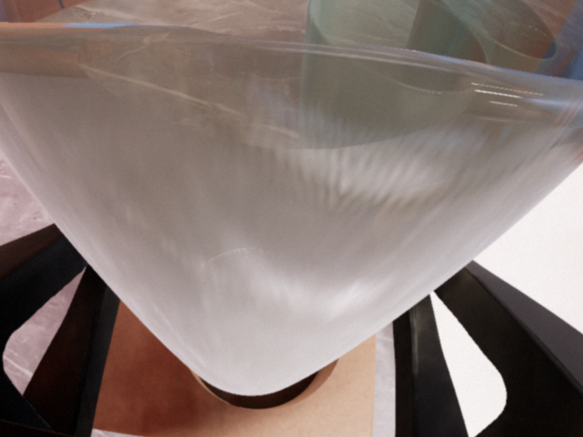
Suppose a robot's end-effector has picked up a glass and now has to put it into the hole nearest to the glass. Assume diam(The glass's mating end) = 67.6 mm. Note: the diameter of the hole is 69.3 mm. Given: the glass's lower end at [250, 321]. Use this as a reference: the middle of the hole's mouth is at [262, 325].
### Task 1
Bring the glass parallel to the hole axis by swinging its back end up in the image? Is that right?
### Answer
no
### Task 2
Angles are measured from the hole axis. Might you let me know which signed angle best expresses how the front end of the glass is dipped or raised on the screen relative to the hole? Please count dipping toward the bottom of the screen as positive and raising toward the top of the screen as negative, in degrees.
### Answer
+8.1°
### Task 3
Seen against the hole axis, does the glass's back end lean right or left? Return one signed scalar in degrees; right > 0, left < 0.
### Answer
0.6
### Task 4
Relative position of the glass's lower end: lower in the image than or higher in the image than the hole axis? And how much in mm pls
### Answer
higher, 0.3 mm
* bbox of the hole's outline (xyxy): [178, 247, 344, 410]
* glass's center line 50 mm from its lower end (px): [258, 260]
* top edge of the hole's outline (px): [260, 247]
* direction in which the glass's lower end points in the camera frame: [-0.01, 0.41, 0.91]
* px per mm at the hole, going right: 2.4
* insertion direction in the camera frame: [0.00, 0.28, 0.96]
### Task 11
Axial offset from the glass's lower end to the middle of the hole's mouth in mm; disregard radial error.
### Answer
Unclear from nearly end-on: roughly 0 to 11 mm. A side view would settle it.
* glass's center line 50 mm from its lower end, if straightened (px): [257, 284]
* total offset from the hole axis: 5.0 mm
